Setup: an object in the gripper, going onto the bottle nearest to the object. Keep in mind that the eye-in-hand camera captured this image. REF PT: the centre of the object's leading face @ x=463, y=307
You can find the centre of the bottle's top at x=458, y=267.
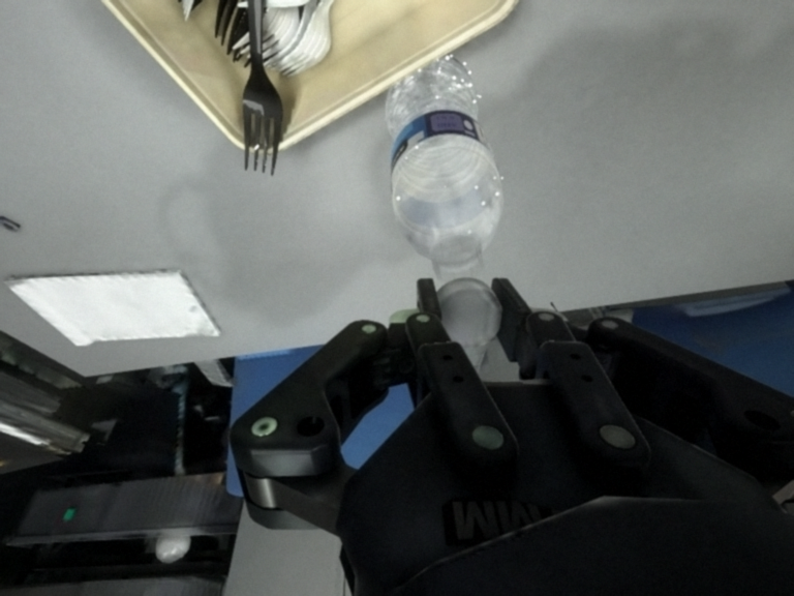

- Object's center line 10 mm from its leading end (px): x=467, y=317
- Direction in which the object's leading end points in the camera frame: [-0.01, -0.42, 0.91]
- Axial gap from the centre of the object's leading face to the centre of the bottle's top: 20.2 mm
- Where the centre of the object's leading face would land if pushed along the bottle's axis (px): x=457, y=274
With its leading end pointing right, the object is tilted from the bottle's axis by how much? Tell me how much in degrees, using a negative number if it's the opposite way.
-5.7
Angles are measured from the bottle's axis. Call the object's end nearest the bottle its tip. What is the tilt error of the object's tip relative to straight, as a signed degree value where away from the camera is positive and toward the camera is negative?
+24.3°
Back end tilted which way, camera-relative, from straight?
Toward the camera.
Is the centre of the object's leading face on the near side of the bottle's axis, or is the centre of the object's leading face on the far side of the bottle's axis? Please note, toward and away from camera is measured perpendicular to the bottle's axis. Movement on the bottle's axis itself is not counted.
Far side
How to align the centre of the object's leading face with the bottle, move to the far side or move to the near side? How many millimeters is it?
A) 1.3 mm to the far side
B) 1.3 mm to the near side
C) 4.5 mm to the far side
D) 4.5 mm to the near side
D
